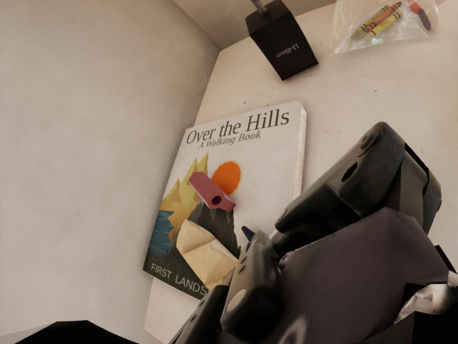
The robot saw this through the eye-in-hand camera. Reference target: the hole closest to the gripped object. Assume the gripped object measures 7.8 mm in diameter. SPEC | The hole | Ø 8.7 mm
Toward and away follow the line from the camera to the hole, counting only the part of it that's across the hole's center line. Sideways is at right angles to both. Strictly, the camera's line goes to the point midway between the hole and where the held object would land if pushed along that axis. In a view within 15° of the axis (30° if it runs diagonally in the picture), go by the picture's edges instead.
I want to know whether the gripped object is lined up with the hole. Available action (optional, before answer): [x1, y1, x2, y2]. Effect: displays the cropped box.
[180, 160, 280, 260]
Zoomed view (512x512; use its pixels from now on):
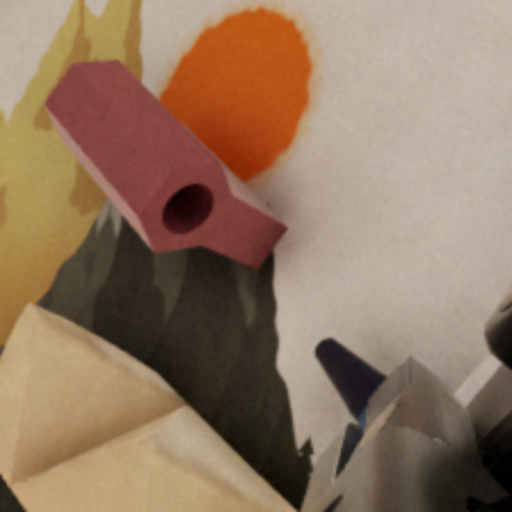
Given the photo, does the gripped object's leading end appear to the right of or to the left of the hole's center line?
Right
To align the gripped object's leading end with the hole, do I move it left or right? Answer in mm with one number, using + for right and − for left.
-0.7
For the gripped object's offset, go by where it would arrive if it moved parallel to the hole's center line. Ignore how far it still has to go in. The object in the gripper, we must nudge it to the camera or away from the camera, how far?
To the camera, 7.9 mm.
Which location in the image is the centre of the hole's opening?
(188, 209)
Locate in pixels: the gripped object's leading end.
(322, 345)
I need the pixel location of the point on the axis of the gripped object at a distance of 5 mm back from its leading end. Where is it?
(344, 369)
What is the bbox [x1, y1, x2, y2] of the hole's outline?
[162, 183, 213, 234]
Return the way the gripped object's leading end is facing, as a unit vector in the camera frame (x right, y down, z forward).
[-0.56, -0.49, 0.67]
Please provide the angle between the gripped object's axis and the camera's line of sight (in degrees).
60 degrees
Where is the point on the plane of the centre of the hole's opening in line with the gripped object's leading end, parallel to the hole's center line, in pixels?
(216, 232)
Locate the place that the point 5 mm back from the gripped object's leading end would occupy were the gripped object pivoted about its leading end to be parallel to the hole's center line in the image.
(343, 368)
